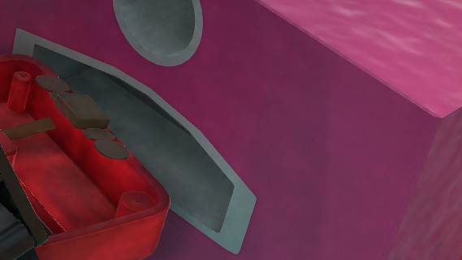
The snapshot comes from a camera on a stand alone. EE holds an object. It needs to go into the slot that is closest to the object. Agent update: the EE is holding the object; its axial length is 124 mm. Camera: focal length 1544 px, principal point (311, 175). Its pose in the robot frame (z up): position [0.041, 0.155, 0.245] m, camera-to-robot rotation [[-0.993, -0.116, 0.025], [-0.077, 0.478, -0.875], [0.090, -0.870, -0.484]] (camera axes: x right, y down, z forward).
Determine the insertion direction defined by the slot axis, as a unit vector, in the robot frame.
[-0.52, -0.85, 0.00]
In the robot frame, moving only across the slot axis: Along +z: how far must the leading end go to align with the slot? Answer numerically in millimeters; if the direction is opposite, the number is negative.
0.4
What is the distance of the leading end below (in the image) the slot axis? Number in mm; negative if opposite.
0.2
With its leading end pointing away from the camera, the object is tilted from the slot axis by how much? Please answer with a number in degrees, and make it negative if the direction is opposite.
-7
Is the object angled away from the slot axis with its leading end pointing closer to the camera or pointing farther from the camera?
closer
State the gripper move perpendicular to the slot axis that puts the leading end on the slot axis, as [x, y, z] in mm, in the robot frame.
[-0.2, 0.1, 0.4]
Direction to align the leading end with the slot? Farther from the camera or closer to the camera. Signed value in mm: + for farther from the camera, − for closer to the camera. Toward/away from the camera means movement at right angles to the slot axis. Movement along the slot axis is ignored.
-0.4
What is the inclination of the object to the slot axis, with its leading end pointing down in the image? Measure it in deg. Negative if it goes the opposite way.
11
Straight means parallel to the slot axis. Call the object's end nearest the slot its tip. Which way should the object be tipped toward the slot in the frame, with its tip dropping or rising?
rising
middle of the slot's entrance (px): (128, 126)
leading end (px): (101, 140)
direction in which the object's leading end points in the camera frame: [0.73, -0.19, 0.65]
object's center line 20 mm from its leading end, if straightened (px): (37, 170)
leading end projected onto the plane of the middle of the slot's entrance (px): (127, 127)
